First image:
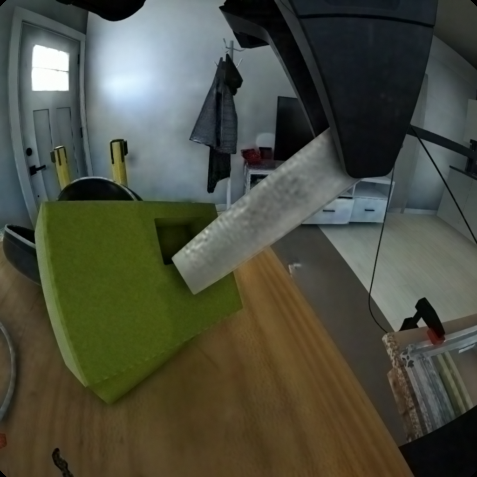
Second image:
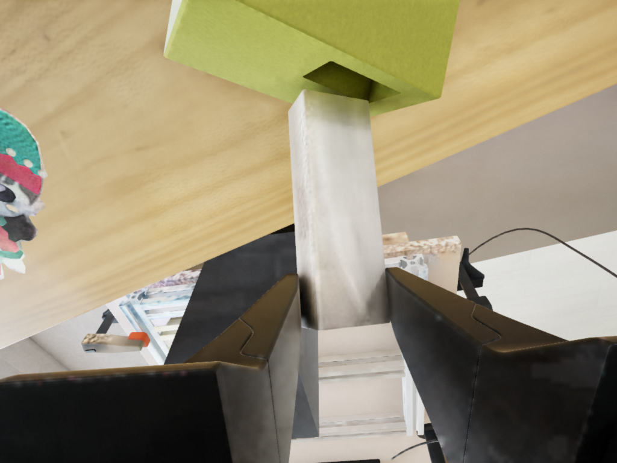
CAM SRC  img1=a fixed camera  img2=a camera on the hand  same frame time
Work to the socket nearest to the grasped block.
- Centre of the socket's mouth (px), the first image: (186, 238)
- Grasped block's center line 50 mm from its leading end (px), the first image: (315, 182)
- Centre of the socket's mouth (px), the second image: (351, 84)
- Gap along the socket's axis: 0.42 cm
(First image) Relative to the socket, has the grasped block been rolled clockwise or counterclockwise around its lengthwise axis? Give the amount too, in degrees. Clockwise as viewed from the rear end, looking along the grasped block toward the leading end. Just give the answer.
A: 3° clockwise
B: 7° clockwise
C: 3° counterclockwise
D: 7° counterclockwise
D
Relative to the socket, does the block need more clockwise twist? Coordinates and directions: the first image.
Yes.
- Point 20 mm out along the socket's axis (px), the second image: (339, 147)
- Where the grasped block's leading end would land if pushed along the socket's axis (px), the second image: (329, 93)
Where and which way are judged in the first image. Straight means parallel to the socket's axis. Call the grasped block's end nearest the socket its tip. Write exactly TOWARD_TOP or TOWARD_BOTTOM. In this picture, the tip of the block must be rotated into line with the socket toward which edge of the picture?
TOWARD_TOP
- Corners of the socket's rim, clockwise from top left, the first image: (153, 218), (204, 216), (214, 254), (164, 265)
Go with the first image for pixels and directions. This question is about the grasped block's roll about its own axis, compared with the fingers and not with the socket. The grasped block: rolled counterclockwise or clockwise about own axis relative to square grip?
Clockwise
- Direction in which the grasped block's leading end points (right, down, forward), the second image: [-0.06, -0.98, 0.17]
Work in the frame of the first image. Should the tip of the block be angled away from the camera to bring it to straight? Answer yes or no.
yes
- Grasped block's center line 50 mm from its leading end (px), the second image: (338, 247)
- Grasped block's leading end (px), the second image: (327, 105)
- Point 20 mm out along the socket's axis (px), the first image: (224, 222)
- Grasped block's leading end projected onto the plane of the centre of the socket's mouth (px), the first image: (194, 269)
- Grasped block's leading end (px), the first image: (201, 267)
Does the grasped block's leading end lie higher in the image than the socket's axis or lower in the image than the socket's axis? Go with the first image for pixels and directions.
Lower
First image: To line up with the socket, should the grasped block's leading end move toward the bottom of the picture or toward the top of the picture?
Up
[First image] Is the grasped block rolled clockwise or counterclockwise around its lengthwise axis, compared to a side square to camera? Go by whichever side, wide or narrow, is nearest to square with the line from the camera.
Clockwise
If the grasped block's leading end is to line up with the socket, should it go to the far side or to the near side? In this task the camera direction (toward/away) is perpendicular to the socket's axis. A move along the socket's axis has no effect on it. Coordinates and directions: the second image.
Near side
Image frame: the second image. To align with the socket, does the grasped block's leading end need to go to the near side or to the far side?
Near side
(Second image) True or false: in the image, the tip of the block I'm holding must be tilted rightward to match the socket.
True
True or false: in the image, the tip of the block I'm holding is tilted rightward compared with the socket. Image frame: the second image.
False
